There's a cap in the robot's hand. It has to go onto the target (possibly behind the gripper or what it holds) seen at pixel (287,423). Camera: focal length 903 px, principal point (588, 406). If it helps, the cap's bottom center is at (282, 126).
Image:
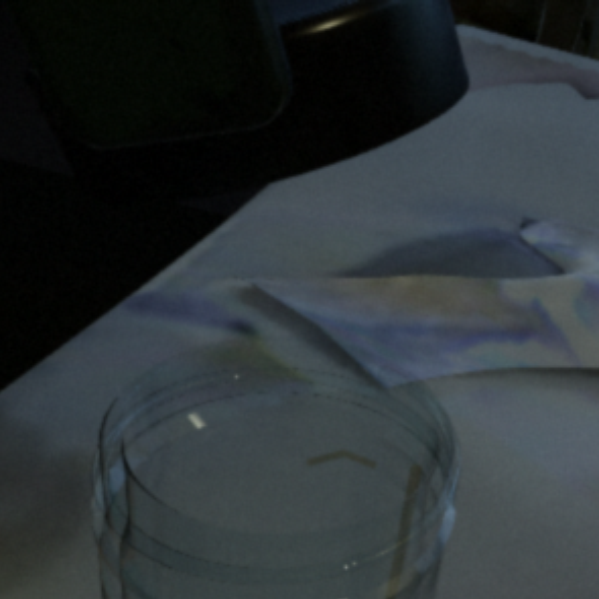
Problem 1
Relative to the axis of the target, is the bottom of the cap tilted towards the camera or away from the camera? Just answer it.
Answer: towards
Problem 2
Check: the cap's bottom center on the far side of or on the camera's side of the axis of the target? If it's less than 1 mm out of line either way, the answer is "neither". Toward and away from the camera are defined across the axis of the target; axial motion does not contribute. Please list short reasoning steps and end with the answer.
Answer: Bottom at (282, 126), target at (287, 423)
Gap along the axis ≈ 32.4 mm
Pushed straight on, it lands at (278, 336)
Its miss has a component of 86.2 px away from the camera
Scale that way ≈ 4.15 px/mm
Offset = 86.2 / 4.15 = 20.8 mm
Final answer: far side
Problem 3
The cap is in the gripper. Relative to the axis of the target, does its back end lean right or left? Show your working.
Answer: Bottom at (282, 126)
10 mm back along its center line: (252, 46)
If it were straight, that would be at (283, 47)
The difference has a component of 32.0 px left
At about 8.73 px/mm, that's 32.0 / 8.73 = 3.7 mm
Its back end leans asin(3.7 / 10) = 22° that way, so its bottom points right
Final answer: left
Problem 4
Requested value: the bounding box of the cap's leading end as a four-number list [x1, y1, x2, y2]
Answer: [82, 65, 470, 207]
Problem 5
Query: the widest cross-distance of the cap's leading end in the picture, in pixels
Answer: 402 px
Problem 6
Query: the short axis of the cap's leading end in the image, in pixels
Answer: 93 px
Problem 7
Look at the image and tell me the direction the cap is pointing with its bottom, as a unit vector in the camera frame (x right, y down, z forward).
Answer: [0.18, 0.81, 0.55]
